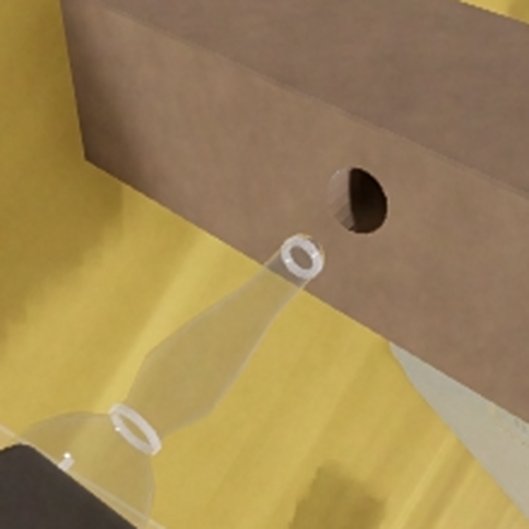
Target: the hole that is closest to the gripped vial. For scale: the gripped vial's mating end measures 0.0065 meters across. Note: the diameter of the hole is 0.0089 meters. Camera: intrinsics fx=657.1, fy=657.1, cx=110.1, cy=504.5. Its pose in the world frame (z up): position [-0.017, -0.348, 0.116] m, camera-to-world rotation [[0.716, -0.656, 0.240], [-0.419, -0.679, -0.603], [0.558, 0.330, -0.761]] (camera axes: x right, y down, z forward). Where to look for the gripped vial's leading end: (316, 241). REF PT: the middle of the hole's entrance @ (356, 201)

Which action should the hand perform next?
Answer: Tilt the gripped vial's rear end 4.1° toward the top of the picture, pivoting on its leading end. Move the gripped vial 3.9 mm away from the viewer. Then guide it straight in.
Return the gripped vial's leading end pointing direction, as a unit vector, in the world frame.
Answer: [1.00, 0.07, -0.03]
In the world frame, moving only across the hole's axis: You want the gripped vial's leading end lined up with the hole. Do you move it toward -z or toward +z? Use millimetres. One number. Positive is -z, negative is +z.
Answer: 3.6
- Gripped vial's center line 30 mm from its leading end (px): (147, 417)
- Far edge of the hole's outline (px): (336, 219)
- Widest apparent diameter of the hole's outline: 70 px
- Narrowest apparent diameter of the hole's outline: 56 px
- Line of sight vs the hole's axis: 45.8°
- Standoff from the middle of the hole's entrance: 11.7 mm
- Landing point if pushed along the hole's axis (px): (378, 187)
